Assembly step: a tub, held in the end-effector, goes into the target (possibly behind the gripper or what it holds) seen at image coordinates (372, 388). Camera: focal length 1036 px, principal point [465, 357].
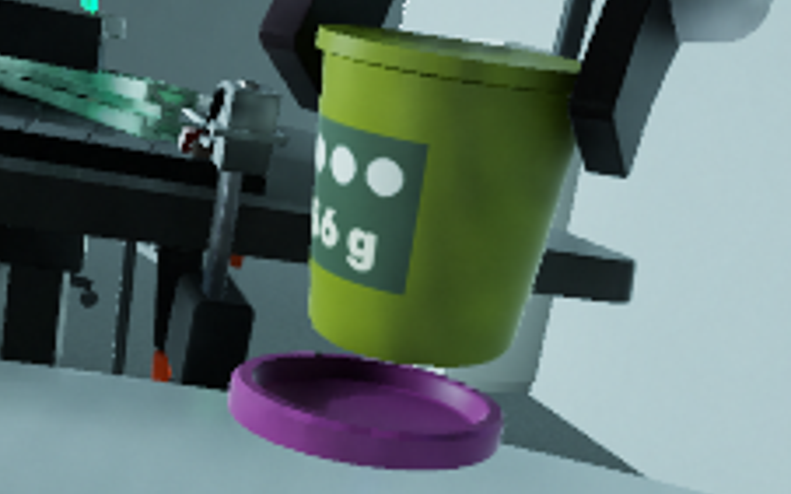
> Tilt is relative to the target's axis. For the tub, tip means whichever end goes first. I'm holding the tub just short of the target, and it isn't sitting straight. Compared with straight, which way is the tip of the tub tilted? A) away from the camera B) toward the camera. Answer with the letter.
A
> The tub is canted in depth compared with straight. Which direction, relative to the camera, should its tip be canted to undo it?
Toward the camera
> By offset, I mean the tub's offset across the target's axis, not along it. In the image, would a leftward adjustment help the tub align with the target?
Yes
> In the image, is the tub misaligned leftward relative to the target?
No
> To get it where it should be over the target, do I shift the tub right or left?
left
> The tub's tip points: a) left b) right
b
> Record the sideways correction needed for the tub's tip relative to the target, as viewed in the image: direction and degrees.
Left, 2°
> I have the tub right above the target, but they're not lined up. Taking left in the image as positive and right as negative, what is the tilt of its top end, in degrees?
2°
